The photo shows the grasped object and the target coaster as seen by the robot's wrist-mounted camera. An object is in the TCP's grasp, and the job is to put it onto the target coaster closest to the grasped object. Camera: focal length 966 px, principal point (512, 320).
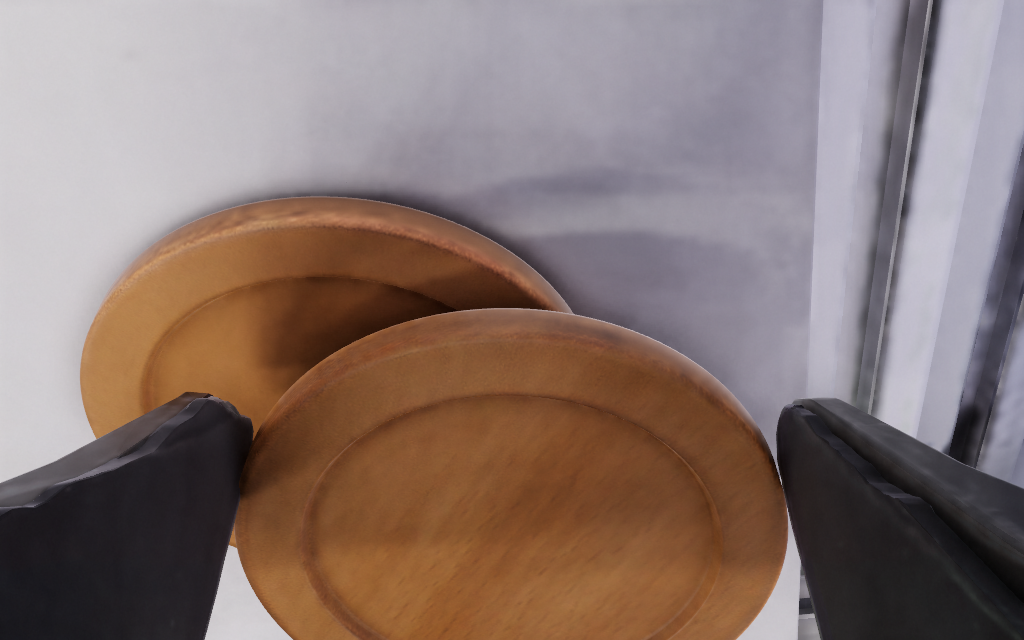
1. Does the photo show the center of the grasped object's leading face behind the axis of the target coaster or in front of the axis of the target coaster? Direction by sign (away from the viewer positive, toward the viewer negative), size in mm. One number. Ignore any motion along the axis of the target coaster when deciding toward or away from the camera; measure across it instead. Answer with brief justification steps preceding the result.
Leading end at (511, 523), target coaster at (345, 428)
Gap along the axis ≈ 15.8 mm
Pushed straight on, it lands at (510, 452)
Its miss has a component of 14.1 px away from the viewer
Scale that way ≈ 3.61 px/mm
Offset = 14.1 / 3.61 = 3.9 mm
=> 3.9

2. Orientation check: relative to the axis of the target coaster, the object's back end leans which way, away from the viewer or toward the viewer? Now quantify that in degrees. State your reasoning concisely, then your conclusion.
If it were straight, the object would be seen about 54° from end-on
It's seen about 47° from end-on
Its back end leans 54 - 47 = 7° toward the viewer, so its leading end points away from the viewer
=> toward, 7°

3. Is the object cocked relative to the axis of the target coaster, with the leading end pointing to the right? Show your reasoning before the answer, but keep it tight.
Leading end at (511, 523)
10 mm back along its center line: (510, 569)
If it were straight, that would be at (512, 574)
The difference has a component of 1.9 px to the left
At about 6.09 px/mm, that's 1.9 / 6.09 = 0.3 mm
Its back end leans asin(0.3 / 10) = 2° that way, so its leading end points to the right
=> yes

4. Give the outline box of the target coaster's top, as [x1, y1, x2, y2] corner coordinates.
[78, 222, 596, 570]

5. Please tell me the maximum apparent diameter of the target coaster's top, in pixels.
520 px

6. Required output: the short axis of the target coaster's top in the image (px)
345 px

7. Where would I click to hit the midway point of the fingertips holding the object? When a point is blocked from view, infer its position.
(509, 388)

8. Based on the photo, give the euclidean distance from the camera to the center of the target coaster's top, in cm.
17.6 cm
